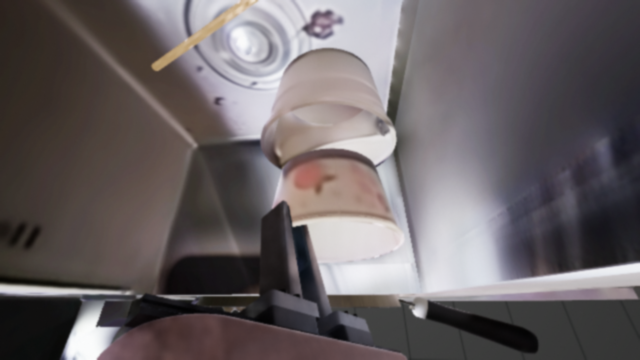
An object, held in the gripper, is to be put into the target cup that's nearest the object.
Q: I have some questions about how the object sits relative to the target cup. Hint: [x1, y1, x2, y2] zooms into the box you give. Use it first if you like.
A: [190, 30, 470, 310]
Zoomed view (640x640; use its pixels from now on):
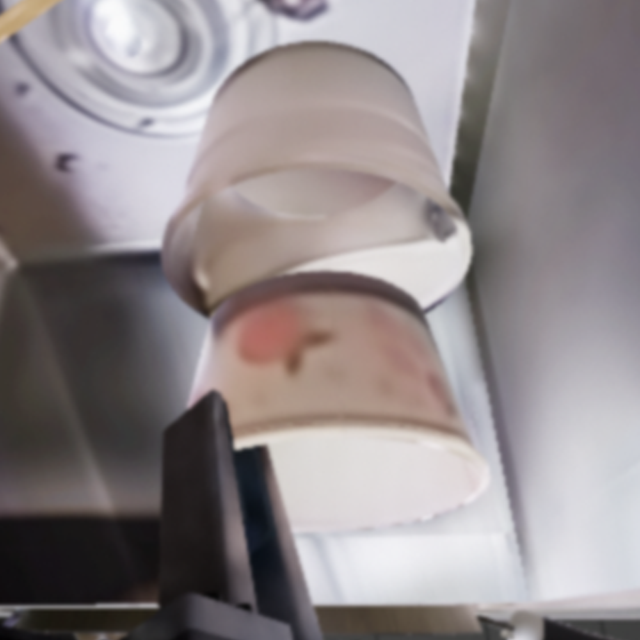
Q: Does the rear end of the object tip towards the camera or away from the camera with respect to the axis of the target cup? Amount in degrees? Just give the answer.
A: Towards, 5°
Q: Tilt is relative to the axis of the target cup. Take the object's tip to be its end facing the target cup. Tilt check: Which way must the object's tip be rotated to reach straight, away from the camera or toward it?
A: The tip must be rotated 5° toward the camera.
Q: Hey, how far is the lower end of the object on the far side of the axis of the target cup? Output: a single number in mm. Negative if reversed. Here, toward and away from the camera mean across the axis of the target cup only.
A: 8
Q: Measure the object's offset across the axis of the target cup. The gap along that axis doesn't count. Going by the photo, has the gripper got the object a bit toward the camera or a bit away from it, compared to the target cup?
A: A bit away from the camera, 8 mm.
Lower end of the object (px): (317, 339)
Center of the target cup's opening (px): (315, 273)
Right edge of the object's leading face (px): (426, 335)
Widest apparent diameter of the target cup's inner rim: 293 px
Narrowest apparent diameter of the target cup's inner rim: 170 px
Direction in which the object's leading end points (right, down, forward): [-0.02, -0.85, 0.53]
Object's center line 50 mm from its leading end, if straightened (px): (319, 456)
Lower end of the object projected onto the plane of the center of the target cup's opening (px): (316, 283)
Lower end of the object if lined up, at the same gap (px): (316, 330)
